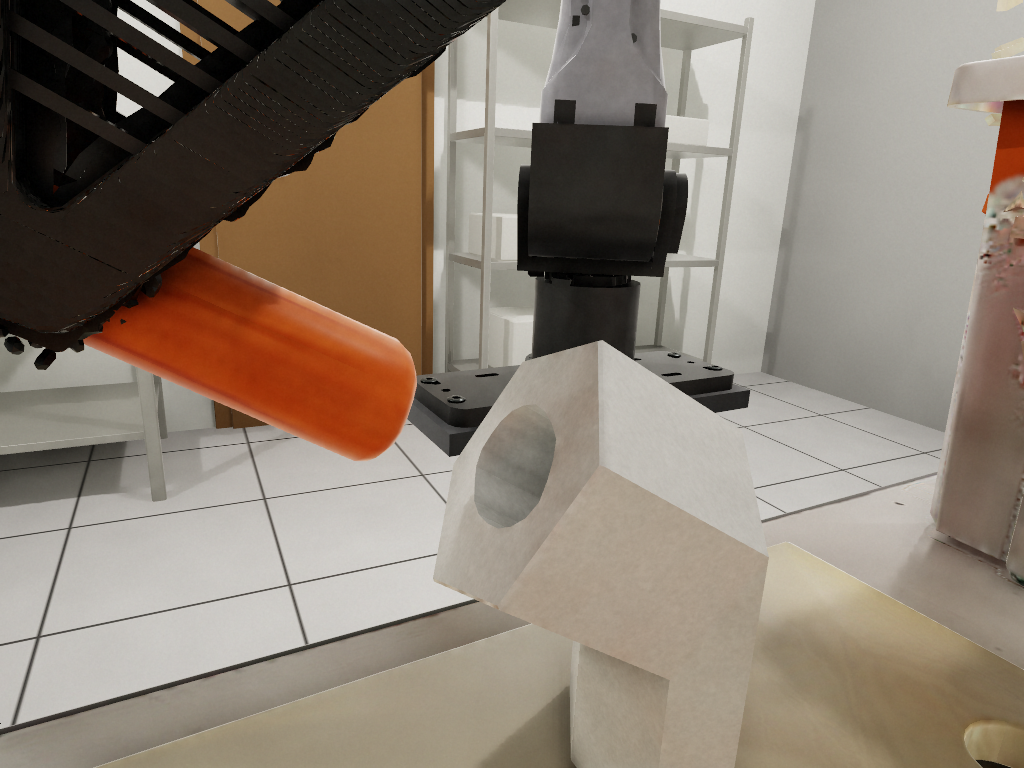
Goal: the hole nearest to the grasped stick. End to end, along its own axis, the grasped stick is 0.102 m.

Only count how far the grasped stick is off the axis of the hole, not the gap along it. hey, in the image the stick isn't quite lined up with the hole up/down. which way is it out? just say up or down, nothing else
down
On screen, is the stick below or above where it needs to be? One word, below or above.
below
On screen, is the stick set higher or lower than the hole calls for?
lower
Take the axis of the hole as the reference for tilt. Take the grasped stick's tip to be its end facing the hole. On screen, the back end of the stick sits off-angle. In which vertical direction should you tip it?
Up
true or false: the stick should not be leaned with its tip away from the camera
true
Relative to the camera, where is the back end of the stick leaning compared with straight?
Toward the camera
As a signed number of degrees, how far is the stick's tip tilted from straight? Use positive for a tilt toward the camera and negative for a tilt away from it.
-4°
